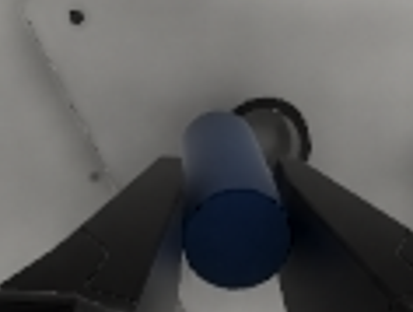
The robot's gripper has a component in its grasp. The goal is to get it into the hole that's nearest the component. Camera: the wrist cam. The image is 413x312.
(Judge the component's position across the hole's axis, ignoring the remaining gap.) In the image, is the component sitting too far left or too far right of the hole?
Left
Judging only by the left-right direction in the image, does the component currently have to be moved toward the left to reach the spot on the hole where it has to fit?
No
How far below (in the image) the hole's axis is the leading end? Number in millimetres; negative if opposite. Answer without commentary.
-0.6
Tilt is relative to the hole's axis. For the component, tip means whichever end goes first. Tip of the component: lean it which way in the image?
Left
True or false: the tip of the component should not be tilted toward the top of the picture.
True
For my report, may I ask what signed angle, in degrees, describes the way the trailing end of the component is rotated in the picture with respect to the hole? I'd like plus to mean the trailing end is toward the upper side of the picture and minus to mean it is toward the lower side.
-10°
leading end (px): (218, 146)
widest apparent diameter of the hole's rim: 77 px
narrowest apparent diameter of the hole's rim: 72 px
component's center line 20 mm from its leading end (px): (224, 175)
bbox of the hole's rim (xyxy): [226, 108, 300, 184]
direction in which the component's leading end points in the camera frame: [0.02, -0.21, 0.98]
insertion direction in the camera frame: [-0.08, -0.05, 1.00]
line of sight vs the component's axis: 16 deg
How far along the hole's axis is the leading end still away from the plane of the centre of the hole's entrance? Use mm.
Can't tell exactly from nearly end-on: roughly 0 to 16 mm. A side view would help.
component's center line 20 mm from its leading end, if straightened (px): (235, 157)
